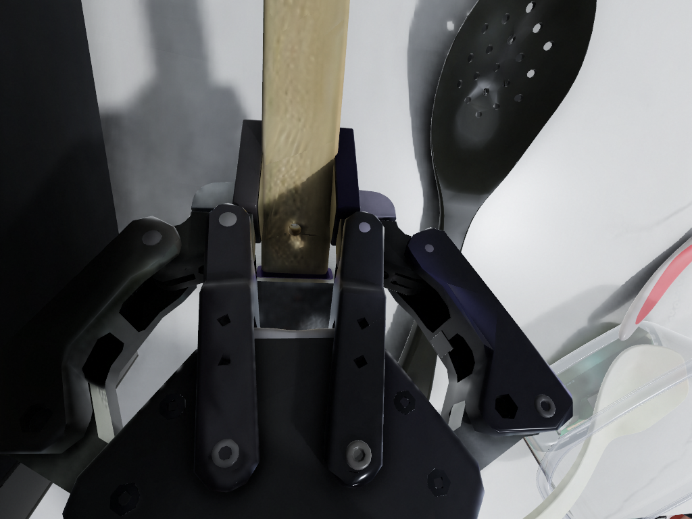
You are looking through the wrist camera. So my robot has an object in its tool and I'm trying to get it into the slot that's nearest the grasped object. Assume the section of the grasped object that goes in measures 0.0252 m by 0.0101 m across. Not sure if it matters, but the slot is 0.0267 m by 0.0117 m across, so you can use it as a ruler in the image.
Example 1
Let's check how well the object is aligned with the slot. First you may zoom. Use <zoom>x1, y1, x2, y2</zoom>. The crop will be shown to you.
<zoom>130, 10, 470, 350</zoom>
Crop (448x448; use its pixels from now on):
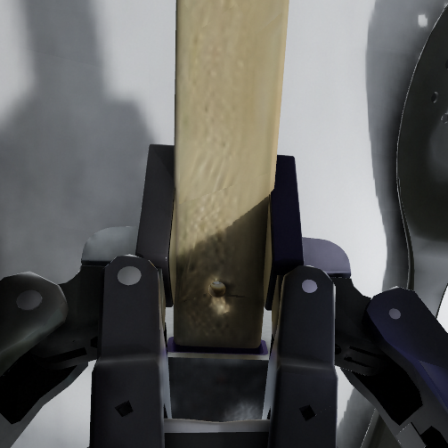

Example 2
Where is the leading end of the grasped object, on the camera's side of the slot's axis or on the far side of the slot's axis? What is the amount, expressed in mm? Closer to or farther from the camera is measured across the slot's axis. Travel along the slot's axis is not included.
0 mm

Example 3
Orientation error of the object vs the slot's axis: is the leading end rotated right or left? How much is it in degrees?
0 deg

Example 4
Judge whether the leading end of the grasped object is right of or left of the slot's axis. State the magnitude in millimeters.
0 mm

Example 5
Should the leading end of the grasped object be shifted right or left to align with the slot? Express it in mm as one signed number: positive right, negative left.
0

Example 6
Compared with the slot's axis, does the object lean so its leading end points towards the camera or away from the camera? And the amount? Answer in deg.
8 deg away
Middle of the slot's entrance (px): (217, 345)
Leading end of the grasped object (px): (217, 341)
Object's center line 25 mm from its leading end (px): (221, 261)
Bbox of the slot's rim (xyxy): [170, 337, 264, 354]
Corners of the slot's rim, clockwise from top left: (173, 337), (260, 340), (264, 354), (170, 351)
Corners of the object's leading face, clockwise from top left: (176, 331), (257, 334), (260, 350), (174, 348)
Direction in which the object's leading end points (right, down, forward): [-0.11, 0.89, 0.45]
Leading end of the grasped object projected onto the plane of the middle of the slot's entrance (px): (217, 345)
